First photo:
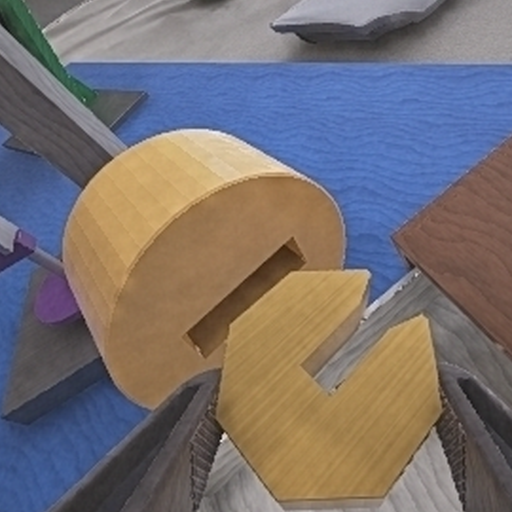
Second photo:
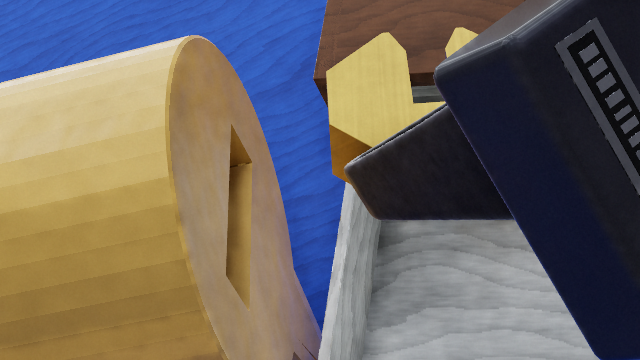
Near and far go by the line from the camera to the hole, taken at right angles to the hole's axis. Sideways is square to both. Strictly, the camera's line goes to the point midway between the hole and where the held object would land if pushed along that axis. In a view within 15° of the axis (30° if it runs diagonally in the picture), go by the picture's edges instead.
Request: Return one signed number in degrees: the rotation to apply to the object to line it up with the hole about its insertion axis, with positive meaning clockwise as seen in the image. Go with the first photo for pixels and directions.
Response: -8

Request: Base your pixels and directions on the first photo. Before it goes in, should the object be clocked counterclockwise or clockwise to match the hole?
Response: counterclockwise

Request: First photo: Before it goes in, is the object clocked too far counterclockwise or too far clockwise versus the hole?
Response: clockwise

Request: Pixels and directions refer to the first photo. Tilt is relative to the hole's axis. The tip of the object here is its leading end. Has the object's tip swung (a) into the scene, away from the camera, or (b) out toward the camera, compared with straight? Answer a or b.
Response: b

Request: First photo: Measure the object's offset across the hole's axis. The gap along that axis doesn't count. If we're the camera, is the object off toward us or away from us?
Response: toward us
